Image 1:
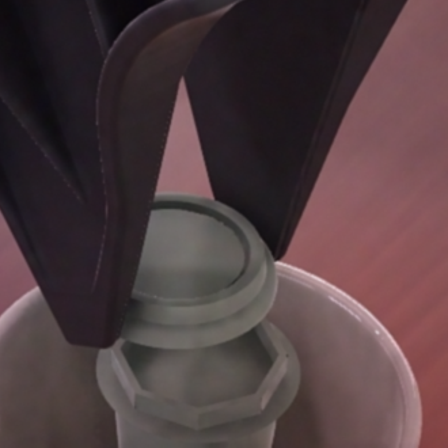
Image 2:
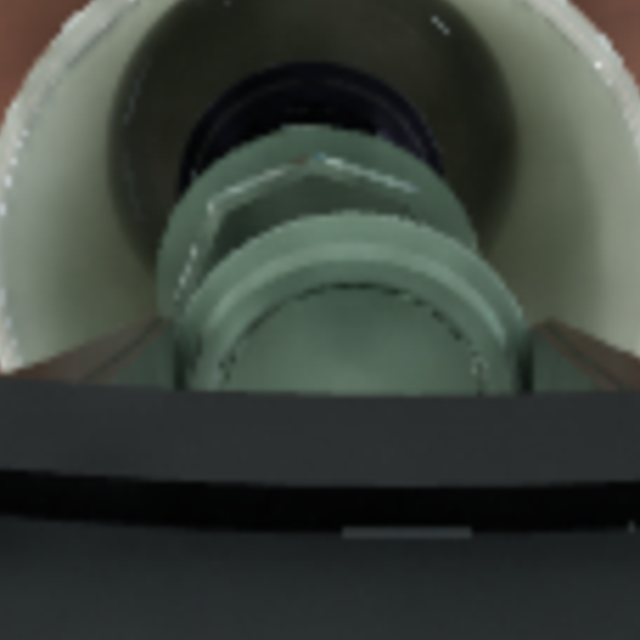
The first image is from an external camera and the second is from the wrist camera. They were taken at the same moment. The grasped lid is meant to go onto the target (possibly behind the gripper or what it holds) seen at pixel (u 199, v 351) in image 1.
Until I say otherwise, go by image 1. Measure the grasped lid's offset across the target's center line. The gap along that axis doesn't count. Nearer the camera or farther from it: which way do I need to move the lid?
Nearer the camera.

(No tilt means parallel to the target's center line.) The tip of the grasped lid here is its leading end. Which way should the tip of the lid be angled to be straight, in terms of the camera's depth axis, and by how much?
Away from the camera, 3°

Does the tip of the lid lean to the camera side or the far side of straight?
It leans to the camera side, by 3°.

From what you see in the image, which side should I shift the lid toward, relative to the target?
The right

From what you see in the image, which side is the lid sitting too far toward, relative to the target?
The left
